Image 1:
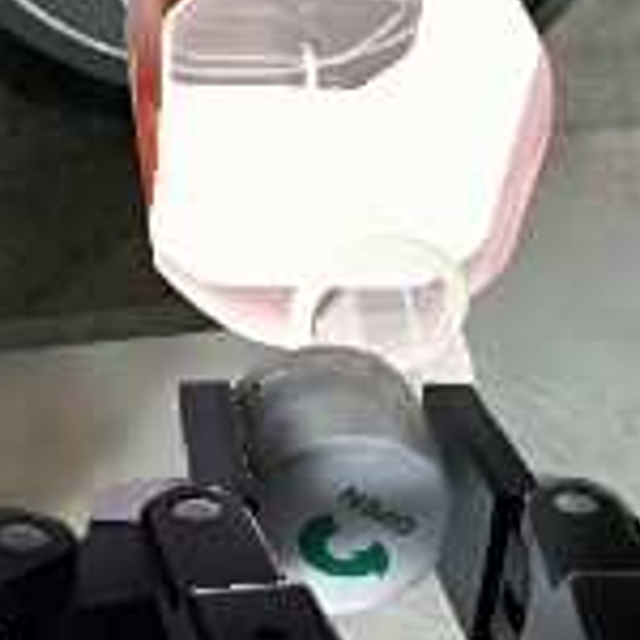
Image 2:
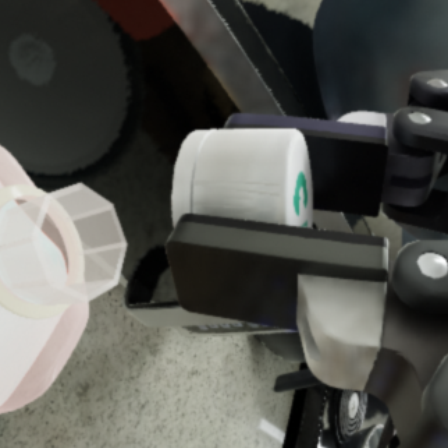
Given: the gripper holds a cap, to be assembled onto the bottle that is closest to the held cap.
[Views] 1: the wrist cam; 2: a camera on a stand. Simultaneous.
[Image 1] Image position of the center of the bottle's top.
(405, 398)
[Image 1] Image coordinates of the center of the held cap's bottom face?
(316, 436)
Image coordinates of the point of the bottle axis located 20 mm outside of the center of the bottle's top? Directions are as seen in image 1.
(428, 495)
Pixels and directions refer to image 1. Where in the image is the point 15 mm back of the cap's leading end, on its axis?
(331, 496)
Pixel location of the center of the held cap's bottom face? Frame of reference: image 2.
(199, 203)
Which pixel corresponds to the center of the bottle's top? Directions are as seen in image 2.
(83, 241)
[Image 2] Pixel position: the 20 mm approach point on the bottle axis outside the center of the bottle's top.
(152, 225)
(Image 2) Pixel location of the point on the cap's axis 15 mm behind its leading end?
(265, 204)
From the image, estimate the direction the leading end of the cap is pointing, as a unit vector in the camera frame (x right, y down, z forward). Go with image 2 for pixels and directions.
[-0.89, -0.01, 0.45]
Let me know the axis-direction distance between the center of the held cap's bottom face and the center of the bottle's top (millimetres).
16
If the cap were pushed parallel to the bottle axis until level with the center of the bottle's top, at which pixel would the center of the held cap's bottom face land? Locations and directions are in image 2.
(146, 217)
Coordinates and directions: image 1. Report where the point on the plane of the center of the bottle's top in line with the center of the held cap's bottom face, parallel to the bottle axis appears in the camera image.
(302, 356)
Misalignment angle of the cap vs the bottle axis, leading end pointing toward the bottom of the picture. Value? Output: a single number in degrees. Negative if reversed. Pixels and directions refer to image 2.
-13
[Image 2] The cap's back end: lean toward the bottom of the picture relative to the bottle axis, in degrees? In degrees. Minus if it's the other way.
13
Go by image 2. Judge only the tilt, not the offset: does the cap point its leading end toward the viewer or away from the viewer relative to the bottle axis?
toward
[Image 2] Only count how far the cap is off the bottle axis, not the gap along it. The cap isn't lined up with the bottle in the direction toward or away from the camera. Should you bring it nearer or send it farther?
Nearer
